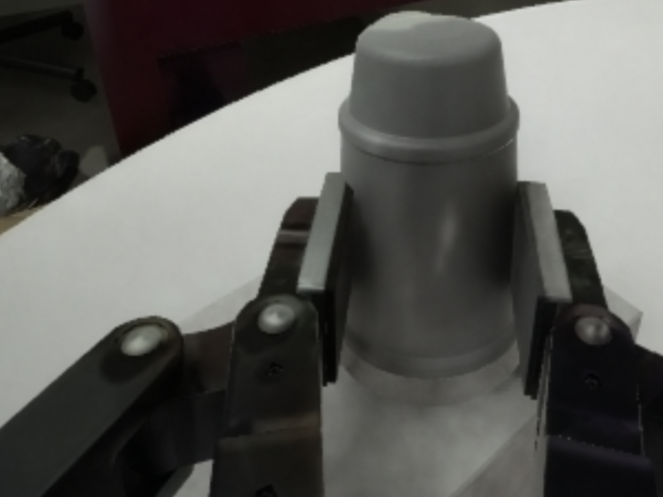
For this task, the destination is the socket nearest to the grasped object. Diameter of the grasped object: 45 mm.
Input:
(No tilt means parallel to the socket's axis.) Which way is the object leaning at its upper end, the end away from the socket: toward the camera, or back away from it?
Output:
Back away from it

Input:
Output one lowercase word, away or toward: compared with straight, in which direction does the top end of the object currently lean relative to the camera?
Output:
away

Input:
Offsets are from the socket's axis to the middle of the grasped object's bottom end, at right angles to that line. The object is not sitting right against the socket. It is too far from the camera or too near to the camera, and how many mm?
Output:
Too near to the camera, by 4 mm.

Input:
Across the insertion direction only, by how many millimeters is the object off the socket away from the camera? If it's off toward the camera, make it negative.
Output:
-4 mm

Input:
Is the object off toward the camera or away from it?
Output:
toward
